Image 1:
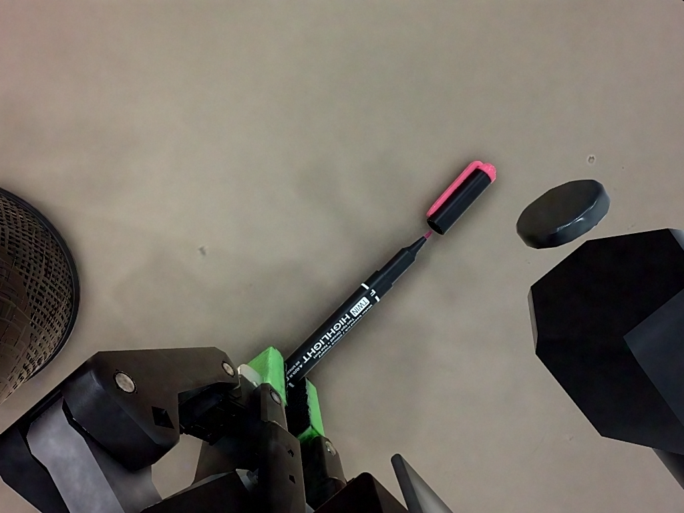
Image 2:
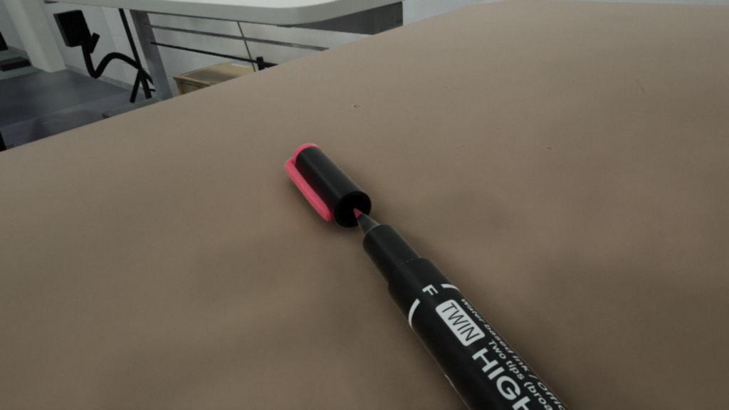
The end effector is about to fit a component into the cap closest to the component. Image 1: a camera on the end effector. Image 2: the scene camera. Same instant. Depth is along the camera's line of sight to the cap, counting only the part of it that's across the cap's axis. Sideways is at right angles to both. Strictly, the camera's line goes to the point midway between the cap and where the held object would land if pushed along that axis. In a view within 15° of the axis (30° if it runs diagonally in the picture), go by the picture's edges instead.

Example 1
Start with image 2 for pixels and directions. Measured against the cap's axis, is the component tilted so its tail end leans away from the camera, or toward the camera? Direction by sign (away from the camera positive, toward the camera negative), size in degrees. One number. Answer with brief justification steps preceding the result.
Leading end at (354, 209)
50 mm back along its center line: (469, 350)
If it were straight, that would be at (481, 352)
The difference has a component of 9.2 px toward the camera
At about 3.36 px/mm, that's 9.2 / 3.36 = 2.7 mm
Its tail end leans asin(2.7 / 50) = 3° that way, so its leading end points away from the camera
Answer: -3
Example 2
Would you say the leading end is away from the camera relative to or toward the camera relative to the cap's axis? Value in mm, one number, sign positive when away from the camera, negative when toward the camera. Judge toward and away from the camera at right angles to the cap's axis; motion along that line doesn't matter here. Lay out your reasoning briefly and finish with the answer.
Image 2: leading end at (354, 209), cap at (353, 210)
Image 1: leading end at (432, 230), cap at (435, 227)
Let g be the gap along the axis, d the offset away from image 2's camera, and s the offset to the right in image 2
s ≈ 0.4 mm
In image 2 it looks 0.1 mm out along the axis: 0.61 g + 0.79 d = 0.1
In image 1 it looks 1.9 mm out along the axis: 0.96 g + 0.28 d - 0.04 s = 1.9
Solving: g = 2.5 mm, d = -1.8 mm
Answer: -1.8
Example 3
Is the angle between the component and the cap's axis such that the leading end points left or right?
Right
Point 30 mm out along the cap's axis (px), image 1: (390, 274)
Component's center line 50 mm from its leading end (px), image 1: (354, 308)
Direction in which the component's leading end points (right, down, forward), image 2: [-0.38, -0.43, 0.82]
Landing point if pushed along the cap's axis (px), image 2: (350, 204)
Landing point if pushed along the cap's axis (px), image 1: (436, 226)
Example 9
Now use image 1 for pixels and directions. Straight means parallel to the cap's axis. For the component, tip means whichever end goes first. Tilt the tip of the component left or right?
Left
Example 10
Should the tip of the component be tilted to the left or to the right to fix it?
The tip should be tilted to the left.
